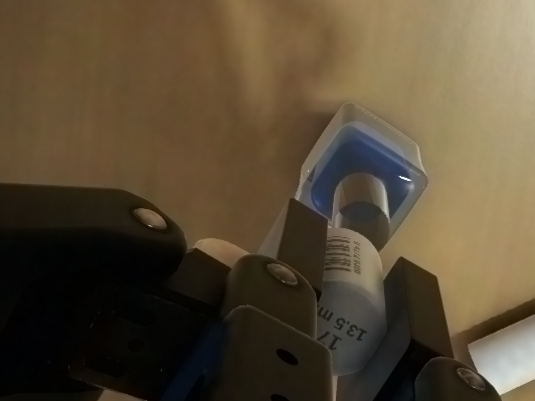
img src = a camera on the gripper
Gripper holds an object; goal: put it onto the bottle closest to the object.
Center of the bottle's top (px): x=360, y=229
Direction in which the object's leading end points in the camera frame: [0.03, -0.25, 0.97]
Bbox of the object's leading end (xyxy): [291, 227, 382, 313]

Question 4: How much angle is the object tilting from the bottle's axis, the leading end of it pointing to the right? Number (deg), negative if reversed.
-1
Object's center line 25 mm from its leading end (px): x=335, y=323

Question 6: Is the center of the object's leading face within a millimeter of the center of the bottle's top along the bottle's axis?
No

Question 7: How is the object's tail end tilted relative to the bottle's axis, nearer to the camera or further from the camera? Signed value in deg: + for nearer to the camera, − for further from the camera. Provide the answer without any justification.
1
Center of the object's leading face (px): x=336, y=270
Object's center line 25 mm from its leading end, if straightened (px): x=333, y=325

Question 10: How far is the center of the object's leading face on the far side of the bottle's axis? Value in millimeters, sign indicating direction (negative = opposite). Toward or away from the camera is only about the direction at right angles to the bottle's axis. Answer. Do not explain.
-2.1

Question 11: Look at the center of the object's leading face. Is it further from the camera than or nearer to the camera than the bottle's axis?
Nearer
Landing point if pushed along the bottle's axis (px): x=339, y=219
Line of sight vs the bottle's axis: 18 degrees
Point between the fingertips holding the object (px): x=333, y=286
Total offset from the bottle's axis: 5.2 mm
